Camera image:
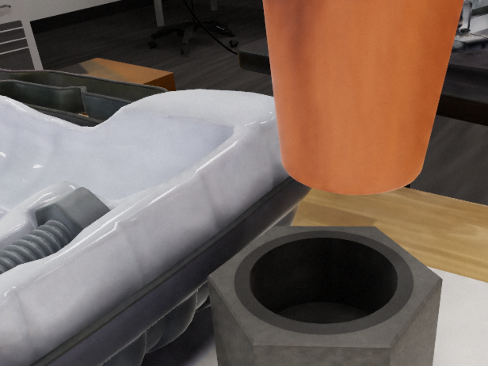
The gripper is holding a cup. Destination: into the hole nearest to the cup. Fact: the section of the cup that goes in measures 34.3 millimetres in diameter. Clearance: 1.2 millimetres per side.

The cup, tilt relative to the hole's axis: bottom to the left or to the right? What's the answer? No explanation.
left
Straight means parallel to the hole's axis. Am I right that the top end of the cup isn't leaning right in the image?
No
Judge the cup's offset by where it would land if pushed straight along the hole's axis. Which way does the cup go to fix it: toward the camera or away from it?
Away from the camera, 3 mm.
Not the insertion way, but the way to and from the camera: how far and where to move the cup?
3 mm farther from the camera
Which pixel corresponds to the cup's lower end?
(350, 164)
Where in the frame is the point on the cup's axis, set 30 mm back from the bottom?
(360, 19)
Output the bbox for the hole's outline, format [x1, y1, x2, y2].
[249, 237, 397, 323]
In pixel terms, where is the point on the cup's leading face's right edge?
(422, 167)
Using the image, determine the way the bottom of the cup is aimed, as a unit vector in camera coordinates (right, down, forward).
[0.00, 0.86, 0.51]
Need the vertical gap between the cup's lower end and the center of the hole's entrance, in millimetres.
31 mm
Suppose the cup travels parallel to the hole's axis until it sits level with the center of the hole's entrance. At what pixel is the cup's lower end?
(348, 283)
